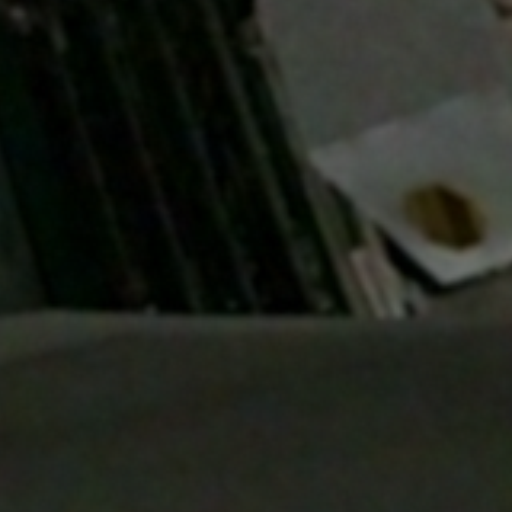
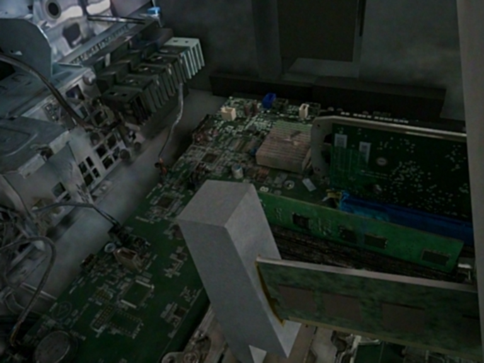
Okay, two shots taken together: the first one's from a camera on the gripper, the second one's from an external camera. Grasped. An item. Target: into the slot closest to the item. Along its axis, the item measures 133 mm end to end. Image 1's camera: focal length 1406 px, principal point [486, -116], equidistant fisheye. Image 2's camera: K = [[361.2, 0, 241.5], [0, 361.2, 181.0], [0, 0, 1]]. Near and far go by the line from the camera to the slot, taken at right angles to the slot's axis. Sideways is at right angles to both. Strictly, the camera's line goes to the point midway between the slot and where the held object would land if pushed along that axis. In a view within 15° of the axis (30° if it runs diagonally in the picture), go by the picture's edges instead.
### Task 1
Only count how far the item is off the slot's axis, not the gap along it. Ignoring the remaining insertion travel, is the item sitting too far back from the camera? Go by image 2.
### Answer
No.

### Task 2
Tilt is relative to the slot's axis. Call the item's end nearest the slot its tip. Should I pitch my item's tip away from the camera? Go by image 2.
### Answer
Yes.

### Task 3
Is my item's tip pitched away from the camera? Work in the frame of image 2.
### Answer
No.

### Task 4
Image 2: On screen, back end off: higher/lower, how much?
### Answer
Higher, 4°

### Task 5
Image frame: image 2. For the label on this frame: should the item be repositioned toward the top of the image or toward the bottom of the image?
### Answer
Bottom

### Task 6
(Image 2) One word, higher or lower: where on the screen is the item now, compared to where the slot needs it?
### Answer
higher

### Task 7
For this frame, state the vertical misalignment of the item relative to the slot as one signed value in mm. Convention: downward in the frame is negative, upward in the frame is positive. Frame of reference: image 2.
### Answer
+1.0 mm
